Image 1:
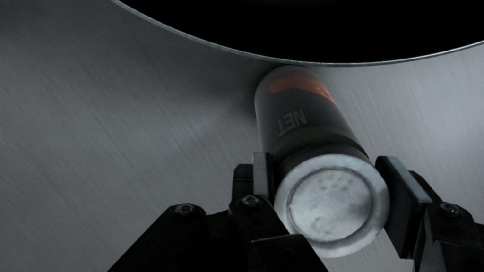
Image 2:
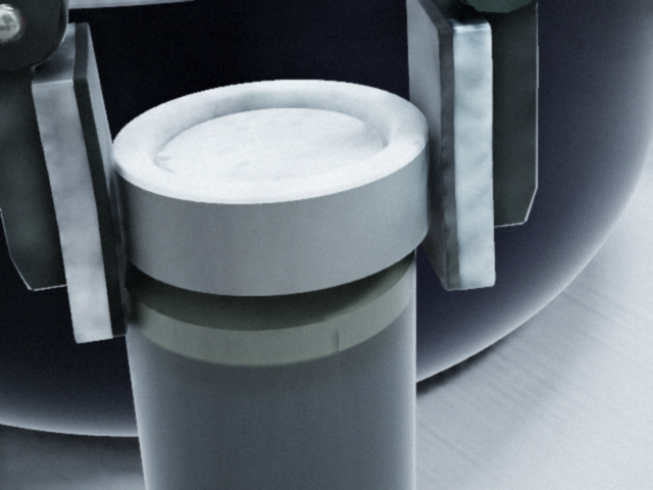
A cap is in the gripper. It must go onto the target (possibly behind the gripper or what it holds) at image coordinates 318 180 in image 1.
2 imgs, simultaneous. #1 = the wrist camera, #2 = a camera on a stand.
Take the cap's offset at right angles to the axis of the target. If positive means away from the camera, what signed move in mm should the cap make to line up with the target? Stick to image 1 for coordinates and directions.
-2.7 mm

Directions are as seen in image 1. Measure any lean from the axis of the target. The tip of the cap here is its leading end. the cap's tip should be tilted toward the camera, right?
yes

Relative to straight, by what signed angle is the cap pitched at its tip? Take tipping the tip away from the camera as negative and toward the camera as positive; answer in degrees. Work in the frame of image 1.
-5°

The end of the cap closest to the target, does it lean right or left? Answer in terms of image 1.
It leans left.

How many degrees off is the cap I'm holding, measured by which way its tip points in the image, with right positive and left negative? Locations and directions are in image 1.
-2°
